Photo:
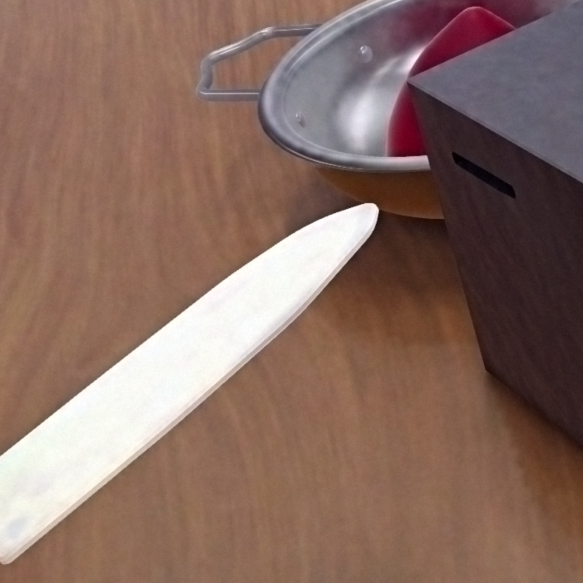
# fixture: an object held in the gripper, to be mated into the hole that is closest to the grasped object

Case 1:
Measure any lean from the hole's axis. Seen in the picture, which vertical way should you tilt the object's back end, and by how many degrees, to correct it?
Up, 13°
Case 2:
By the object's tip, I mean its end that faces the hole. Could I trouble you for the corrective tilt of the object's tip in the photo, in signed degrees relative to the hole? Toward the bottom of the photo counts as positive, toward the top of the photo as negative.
+13°
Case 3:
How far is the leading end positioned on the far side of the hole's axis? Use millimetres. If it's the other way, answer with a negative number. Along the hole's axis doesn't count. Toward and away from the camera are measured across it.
-15.5
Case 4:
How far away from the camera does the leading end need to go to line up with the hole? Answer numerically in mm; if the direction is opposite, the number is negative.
15.5
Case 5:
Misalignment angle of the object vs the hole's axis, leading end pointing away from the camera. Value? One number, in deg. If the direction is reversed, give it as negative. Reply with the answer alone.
-8
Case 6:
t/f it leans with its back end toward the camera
false
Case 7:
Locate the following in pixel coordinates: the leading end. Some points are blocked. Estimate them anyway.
(376, 206)
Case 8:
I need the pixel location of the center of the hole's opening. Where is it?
(483, 174)
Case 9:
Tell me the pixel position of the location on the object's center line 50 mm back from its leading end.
(141, 394)
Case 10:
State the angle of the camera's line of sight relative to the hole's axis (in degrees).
69 degrees
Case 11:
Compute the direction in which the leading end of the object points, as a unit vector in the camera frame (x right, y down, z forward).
[0.77, -0.62, 0.12]
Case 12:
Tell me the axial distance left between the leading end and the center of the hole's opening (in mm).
25.3 mm
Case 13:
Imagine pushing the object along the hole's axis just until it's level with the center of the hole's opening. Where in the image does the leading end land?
(504, 145)
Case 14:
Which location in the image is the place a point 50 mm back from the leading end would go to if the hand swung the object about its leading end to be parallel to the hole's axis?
(107, 333)
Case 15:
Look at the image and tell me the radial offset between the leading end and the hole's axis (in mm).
15.8 mm
